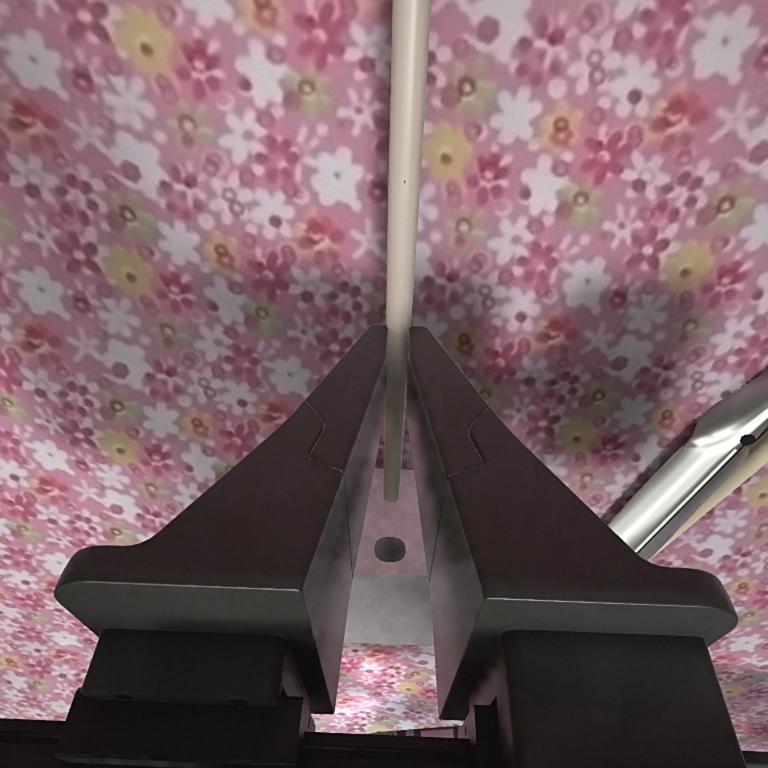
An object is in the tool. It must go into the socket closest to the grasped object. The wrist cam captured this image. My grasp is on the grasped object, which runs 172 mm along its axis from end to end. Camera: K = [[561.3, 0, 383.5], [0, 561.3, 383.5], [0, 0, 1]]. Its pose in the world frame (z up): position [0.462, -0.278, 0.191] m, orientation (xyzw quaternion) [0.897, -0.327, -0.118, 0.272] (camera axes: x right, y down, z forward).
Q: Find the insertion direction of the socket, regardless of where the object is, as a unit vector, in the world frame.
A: [-0.67, -0.75, 0.00]

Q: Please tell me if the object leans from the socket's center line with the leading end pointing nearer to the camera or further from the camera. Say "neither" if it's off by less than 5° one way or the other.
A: neither

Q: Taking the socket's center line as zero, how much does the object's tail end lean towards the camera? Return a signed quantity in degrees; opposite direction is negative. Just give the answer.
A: 0

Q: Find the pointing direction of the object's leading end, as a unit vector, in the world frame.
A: [-0.67, -0.74, 0.00]

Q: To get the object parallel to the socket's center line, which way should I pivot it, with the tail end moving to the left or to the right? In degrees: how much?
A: 0°

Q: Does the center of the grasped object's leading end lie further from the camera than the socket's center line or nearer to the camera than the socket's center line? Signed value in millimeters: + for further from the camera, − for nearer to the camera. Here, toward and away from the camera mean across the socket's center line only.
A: +2.2

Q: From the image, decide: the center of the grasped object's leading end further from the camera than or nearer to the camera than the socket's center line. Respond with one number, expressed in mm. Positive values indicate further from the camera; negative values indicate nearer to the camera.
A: +2.2

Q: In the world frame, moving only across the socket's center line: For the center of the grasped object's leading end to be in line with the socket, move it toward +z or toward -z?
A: +z

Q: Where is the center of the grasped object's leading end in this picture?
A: [391, 497]

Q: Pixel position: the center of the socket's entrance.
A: [389, 549]

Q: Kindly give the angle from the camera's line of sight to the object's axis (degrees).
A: 44

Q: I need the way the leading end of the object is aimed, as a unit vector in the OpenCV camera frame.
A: [-0.02, 0.82, 0.57]

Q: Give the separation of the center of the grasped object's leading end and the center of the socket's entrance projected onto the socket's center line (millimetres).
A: 19.0

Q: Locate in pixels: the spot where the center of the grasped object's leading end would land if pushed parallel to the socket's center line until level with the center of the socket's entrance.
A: [389, 543]
